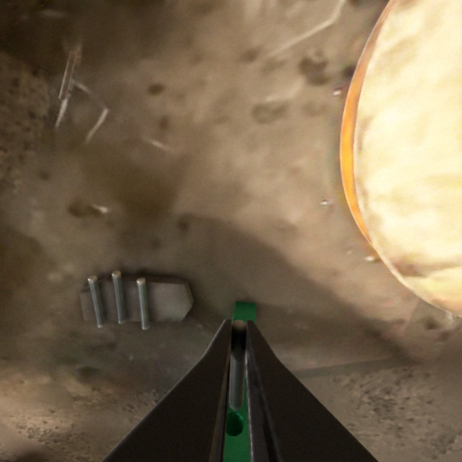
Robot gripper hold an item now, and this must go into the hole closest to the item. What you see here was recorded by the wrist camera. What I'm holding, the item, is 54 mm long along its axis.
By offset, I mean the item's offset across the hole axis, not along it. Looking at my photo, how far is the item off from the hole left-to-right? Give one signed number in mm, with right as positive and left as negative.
+0.9 mm

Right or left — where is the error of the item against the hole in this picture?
Right

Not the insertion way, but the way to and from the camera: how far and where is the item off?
3.1 mm too far from the camera

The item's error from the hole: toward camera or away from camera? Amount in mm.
Away from camera, 3.1 mm.

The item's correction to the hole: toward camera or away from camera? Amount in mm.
Toward camera, 3.1 mm.
